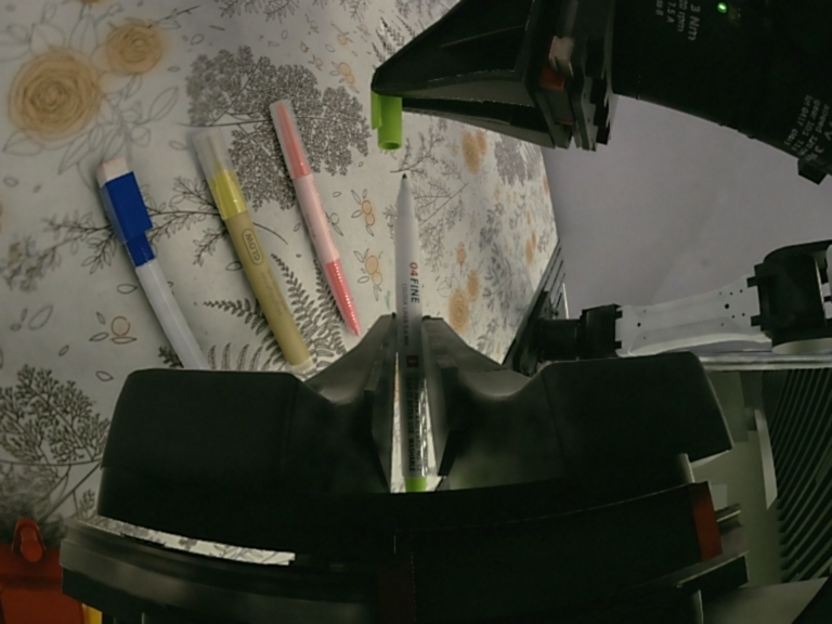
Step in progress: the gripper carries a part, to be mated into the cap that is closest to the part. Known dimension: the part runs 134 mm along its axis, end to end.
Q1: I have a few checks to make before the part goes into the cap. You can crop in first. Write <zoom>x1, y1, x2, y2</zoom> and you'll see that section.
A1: <zoom>340, 120, 470, 250</zoom>
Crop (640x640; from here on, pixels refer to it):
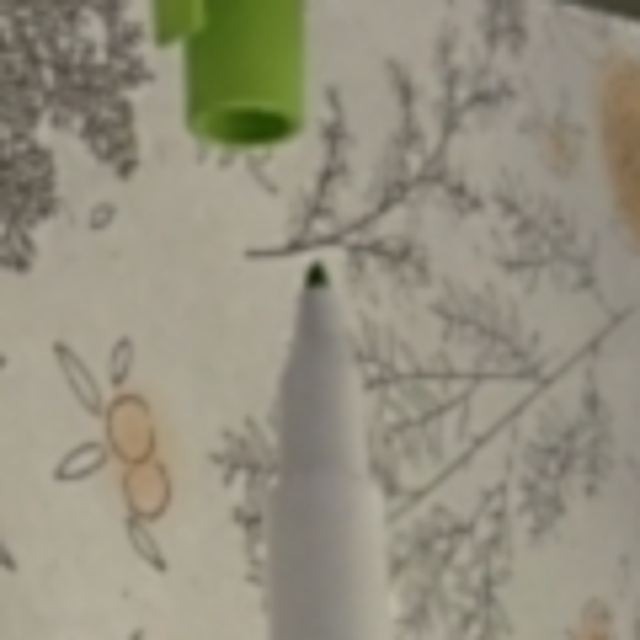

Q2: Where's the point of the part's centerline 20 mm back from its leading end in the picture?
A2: [322, 459]

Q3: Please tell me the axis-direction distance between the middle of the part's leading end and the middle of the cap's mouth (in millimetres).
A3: 14.4

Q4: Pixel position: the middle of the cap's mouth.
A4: [245, 126]

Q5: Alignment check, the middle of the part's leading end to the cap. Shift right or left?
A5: left

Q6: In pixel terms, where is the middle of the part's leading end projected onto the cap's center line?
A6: [247, 269]

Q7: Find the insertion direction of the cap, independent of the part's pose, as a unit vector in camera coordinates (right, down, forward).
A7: [-0.03, -1.00, -0.02]

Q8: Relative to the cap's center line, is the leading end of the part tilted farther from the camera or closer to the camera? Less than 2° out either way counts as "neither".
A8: farther

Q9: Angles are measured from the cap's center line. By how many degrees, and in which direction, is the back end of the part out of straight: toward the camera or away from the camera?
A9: 12°, toward the camera

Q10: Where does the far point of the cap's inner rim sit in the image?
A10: [246, 143]

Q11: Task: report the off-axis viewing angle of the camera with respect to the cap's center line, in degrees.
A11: 67

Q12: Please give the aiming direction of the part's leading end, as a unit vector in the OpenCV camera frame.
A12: [-0.04, -0.98, 0.19]

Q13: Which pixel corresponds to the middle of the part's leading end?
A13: [316, 261]

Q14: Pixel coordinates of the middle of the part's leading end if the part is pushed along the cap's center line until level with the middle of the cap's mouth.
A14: [313, 116]

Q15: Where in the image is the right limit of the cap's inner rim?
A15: [291, 125]
